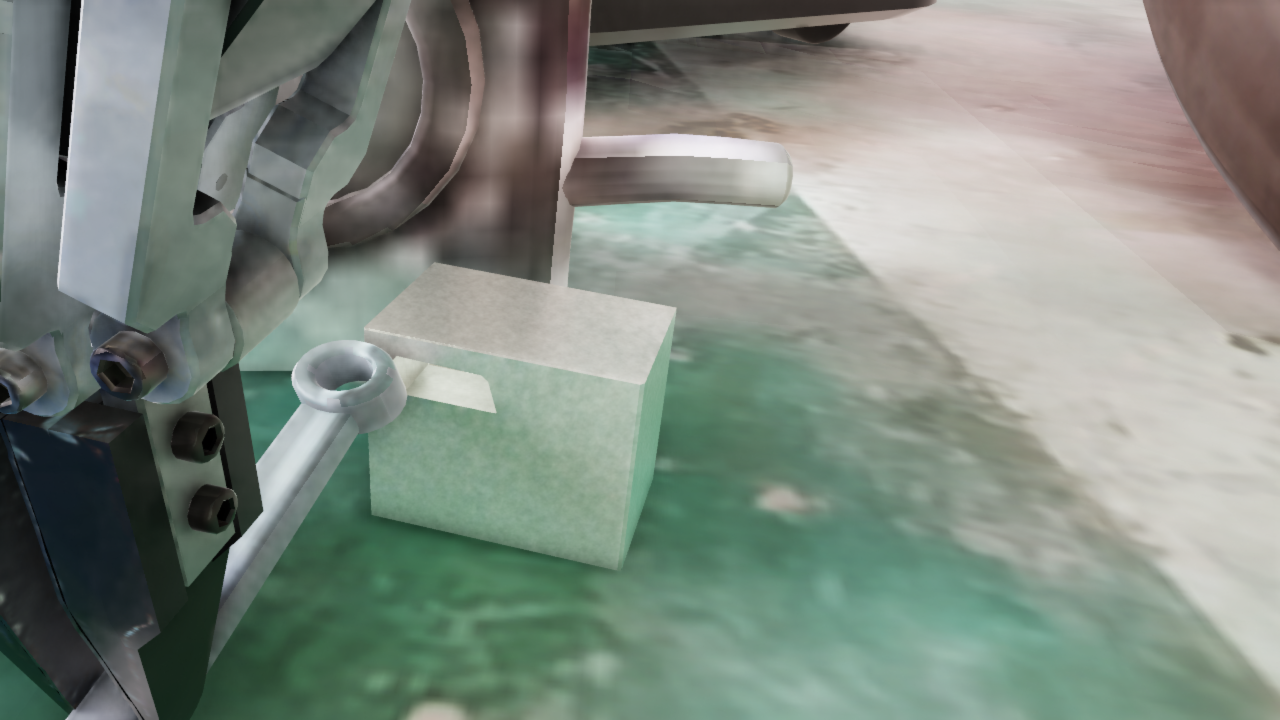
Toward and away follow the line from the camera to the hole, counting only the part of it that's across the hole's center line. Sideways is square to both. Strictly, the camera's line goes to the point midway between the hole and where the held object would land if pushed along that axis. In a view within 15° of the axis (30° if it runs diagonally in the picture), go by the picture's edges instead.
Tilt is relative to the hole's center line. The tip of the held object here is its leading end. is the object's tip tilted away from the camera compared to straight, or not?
no

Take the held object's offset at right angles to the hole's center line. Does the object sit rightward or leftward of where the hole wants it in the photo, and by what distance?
Leftward, 14.7 mm
